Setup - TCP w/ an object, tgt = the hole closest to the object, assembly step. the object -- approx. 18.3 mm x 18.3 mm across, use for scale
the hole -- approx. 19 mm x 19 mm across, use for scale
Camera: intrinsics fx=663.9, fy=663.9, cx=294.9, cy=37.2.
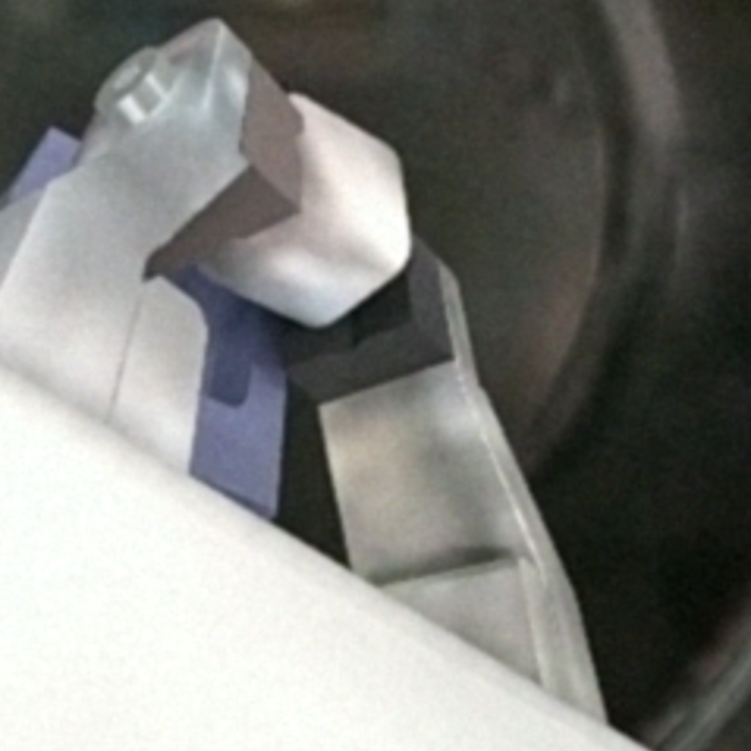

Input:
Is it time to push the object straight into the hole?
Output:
No. Roll the object 3° clockwise, as seen from its back end. Move the object 2.2 mm toward the camera. Then guide it straight in.
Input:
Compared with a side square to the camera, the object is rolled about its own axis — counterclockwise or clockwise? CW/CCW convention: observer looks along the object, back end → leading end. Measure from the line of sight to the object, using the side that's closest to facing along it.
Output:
Counterclockwise
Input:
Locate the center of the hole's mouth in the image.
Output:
(194, 313)
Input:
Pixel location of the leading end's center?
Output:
(259, 248)
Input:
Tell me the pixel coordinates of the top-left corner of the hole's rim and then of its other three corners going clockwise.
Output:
(149, 224), (262, 284), (246, 414), (107, 351)
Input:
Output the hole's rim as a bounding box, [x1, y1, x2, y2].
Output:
[107, 224, 262, 414]
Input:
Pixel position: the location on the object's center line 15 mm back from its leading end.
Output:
(333, 180)
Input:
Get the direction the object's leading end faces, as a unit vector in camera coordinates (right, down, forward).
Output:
[-0.58, 0.66, 0.48]
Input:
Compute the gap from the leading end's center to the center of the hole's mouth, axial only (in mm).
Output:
13.4 mm
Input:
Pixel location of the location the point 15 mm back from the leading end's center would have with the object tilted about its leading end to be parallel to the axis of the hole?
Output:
(333, 177)
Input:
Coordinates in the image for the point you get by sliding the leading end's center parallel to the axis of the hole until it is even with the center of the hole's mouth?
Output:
(202, 302)
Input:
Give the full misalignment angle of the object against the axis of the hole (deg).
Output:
2°
